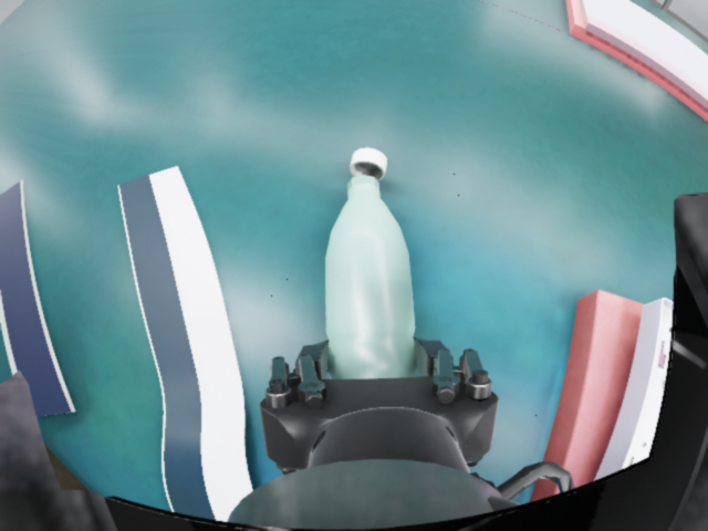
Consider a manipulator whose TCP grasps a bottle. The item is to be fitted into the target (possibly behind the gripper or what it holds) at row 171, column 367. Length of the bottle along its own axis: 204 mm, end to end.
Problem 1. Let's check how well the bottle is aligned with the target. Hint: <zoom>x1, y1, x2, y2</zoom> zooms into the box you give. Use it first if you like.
<zoom>250, 120, 440, 310</zoom>
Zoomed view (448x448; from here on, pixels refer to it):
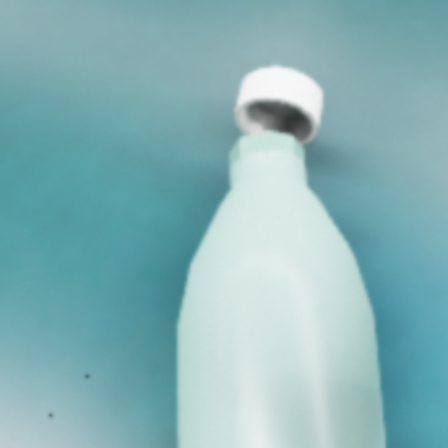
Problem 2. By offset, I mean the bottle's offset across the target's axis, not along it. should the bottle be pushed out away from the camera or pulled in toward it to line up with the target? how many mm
pushed out away from the camera, 8 mm
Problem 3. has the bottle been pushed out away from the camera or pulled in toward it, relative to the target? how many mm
pulled in toward the camera, 8 mm
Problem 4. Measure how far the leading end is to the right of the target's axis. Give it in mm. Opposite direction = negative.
-1
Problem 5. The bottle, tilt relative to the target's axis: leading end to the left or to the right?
left
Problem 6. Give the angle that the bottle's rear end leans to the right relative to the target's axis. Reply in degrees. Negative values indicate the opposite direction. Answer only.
12.6
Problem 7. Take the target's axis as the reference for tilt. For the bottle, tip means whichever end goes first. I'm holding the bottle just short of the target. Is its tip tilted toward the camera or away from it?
Away from the camera.
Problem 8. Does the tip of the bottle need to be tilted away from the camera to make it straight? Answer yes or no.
no
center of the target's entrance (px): (276, 123)
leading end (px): (266, 151)
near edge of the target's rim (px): (280, 102)
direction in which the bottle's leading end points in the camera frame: [-0.03, -0.94, 0.34]
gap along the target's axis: 18 mm
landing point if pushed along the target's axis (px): (275, 109)
